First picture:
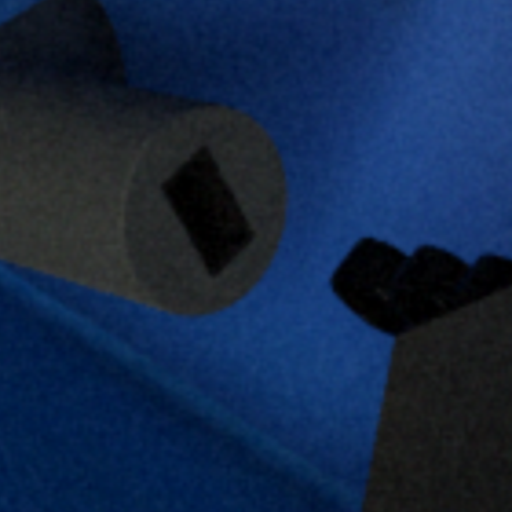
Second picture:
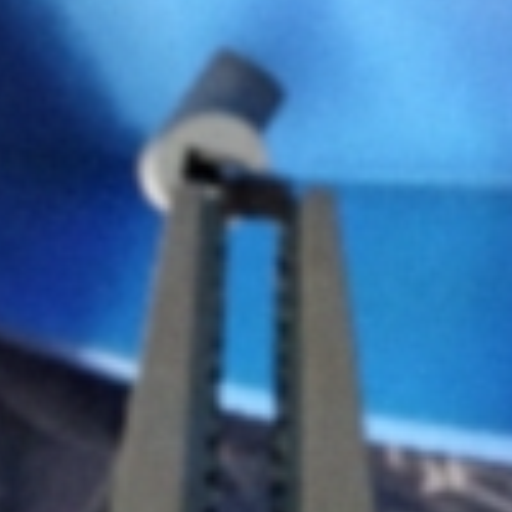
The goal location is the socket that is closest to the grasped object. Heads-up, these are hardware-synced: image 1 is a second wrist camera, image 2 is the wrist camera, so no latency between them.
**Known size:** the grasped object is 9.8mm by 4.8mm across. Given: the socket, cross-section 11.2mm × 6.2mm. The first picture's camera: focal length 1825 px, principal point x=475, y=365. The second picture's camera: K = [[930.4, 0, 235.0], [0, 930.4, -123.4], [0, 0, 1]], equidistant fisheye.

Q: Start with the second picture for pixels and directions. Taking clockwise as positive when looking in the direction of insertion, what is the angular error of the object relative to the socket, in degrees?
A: -9°

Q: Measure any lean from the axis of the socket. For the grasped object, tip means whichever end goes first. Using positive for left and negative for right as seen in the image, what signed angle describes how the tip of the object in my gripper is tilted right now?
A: -10°

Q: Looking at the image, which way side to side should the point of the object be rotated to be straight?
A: Left

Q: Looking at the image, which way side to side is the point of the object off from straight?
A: Right

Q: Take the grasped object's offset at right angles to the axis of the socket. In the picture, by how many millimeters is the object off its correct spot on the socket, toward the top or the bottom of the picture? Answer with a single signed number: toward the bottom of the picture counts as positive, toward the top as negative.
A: +1.8 mm

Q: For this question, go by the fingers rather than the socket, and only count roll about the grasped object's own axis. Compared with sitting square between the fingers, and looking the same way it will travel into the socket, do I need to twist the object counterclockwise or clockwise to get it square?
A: counterclockwise

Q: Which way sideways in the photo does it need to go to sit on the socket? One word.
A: left

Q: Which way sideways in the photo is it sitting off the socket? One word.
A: right
